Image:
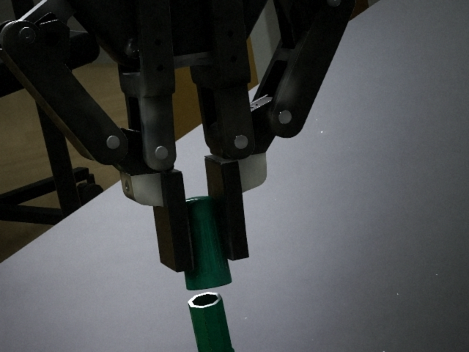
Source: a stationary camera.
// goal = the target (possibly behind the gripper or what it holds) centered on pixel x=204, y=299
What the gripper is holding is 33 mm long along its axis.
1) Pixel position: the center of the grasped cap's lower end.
(209, 285)
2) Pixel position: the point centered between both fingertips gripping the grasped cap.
(203, 260)
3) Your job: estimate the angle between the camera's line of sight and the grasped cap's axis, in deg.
83
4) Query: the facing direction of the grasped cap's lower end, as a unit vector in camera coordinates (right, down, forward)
[0.16, 0.99, 0.04]
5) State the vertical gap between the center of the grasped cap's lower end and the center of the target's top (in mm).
5.1
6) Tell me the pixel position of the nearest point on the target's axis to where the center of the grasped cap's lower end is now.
(202, 287)
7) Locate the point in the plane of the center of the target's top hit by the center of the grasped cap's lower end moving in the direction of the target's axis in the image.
(211, 298)
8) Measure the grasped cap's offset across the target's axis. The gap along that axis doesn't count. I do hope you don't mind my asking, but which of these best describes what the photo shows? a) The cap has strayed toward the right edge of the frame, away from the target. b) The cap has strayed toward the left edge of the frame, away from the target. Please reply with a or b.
a
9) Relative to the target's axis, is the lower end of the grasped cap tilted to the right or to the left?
left
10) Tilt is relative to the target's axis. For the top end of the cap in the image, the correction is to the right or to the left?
left
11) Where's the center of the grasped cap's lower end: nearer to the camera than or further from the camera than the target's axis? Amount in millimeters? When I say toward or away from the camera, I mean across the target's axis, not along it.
0.3 mm further
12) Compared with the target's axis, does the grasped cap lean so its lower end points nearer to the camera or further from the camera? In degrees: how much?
17 degrees nearer
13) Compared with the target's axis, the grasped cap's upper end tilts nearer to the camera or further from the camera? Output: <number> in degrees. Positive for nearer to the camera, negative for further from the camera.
-17
